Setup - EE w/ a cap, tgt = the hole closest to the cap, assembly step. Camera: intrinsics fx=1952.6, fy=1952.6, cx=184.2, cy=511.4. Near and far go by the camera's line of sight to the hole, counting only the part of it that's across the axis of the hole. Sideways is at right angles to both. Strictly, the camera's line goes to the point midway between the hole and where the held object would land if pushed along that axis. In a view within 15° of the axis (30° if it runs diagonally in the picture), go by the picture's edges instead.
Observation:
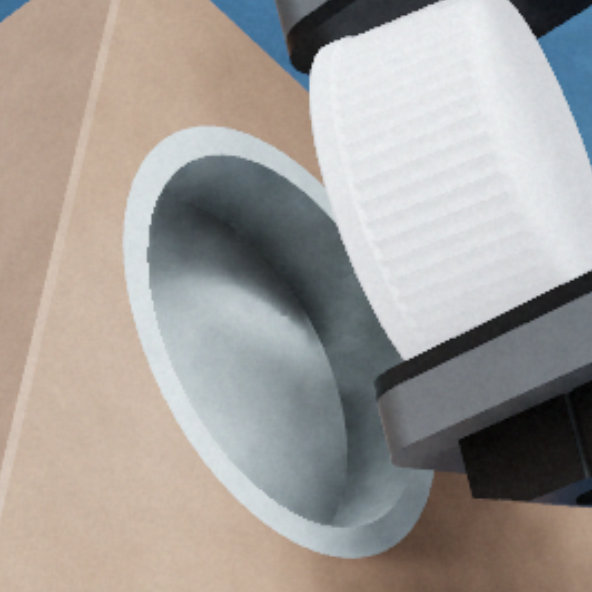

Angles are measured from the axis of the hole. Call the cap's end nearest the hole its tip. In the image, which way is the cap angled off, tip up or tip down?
Tip up
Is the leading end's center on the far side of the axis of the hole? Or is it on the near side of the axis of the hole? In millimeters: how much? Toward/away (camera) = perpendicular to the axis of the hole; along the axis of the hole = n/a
1.5 mm to the near side
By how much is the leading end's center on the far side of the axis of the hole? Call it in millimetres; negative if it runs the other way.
-1.5
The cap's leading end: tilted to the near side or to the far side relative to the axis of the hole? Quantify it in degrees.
13 degrees to the near side
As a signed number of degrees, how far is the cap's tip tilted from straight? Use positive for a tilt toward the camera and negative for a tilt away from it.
+13°
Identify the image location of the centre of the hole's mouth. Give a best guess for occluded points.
(291, 337)
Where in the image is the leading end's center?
(393, 221)
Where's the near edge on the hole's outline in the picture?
(186, 396)
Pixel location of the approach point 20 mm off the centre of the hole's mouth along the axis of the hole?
(464, 246)
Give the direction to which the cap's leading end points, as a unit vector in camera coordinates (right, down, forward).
[-0.86, 0.29, 0.41]
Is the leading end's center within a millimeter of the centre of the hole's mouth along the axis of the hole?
No
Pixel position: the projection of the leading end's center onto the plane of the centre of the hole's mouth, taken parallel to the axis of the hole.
(258, 295)
